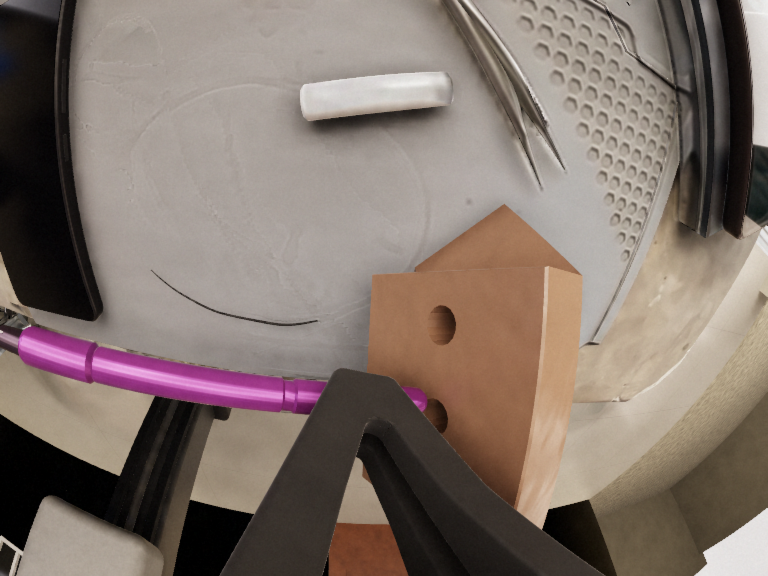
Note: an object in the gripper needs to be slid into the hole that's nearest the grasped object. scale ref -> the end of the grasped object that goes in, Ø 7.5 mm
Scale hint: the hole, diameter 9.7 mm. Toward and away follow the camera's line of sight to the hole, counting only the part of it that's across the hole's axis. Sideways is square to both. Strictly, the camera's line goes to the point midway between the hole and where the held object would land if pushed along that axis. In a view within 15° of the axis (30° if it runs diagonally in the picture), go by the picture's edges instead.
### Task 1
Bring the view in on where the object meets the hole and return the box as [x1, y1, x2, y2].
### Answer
[380, 350, 500, 470]
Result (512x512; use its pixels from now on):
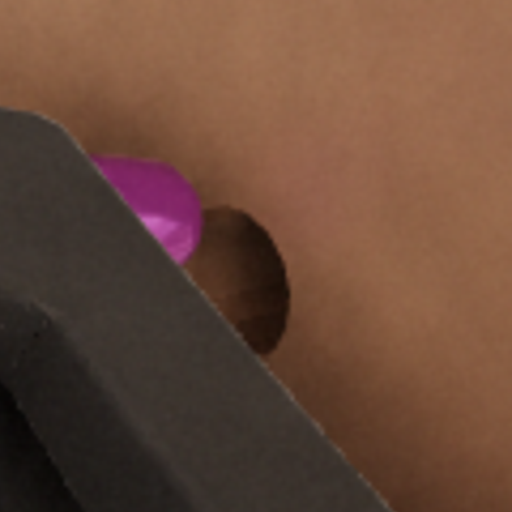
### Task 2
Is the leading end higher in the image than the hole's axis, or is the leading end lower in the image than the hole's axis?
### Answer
Higher
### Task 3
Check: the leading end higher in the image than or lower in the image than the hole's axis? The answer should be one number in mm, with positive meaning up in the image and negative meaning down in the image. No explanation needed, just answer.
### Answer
4.5
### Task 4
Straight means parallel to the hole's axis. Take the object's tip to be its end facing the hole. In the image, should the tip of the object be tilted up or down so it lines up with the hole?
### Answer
up
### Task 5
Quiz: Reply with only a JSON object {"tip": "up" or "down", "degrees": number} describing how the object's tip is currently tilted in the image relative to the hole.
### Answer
{"tip": "down", "degrees": 10}
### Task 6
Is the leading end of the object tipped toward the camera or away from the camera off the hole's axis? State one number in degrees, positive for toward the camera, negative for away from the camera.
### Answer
7
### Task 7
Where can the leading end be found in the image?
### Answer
(177, 221)
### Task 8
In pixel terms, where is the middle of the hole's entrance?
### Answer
(229, 286)
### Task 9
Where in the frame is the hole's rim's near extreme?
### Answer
(287, 274)
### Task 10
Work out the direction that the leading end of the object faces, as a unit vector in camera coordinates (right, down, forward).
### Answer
[0.89, 0.17, 0.42]
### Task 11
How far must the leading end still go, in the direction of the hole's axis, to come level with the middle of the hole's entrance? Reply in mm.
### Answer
2.9 mm
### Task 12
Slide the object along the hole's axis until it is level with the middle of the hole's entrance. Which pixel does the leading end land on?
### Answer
(213, 213)
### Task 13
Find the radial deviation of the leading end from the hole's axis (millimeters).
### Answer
4.5
